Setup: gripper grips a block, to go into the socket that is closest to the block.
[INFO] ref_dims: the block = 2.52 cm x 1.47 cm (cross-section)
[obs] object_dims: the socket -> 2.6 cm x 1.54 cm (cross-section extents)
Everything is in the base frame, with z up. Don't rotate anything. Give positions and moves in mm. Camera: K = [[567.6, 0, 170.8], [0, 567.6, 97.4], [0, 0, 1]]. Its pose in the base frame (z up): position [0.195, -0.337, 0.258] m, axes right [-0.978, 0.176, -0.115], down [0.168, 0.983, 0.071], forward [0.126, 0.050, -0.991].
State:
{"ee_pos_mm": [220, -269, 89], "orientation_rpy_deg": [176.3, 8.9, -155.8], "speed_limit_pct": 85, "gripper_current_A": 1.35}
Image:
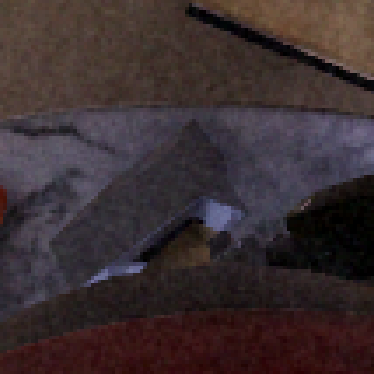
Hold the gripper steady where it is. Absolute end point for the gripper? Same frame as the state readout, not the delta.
[220, -269, 89]
